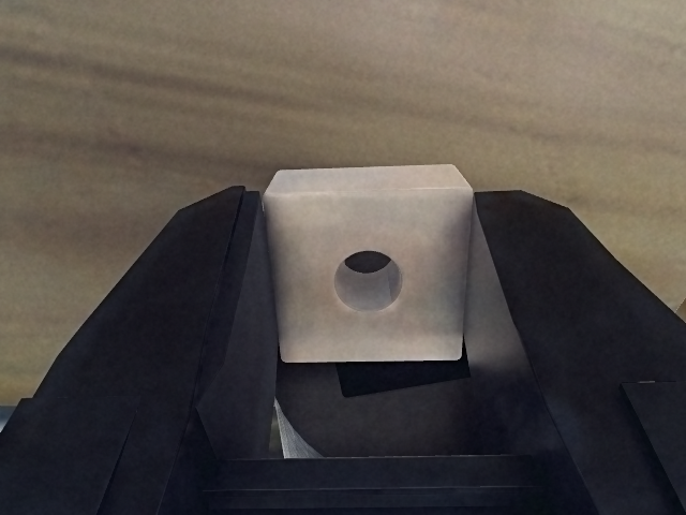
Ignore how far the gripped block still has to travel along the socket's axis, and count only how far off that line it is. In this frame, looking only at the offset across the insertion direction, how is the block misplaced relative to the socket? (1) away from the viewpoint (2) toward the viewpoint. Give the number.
2
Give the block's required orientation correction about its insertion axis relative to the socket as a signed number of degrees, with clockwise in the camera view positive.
-11°
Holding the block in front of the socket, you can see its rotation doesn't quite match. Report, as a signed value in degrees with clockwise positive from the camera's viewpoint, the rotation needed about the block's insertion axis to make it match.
-11 degrees
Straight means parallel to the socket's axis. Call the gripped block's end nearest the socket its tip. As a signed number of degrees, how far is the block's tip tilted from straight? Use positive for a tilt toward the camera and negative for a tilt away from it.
+13°
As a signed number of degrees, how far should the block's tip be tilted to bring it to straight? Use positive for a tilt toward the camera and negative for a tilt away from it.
-13°
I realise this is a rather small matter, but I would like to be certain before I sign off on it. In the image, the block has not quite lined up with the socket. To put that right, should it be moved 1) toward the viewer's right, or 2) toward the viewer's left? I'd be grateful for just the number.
1
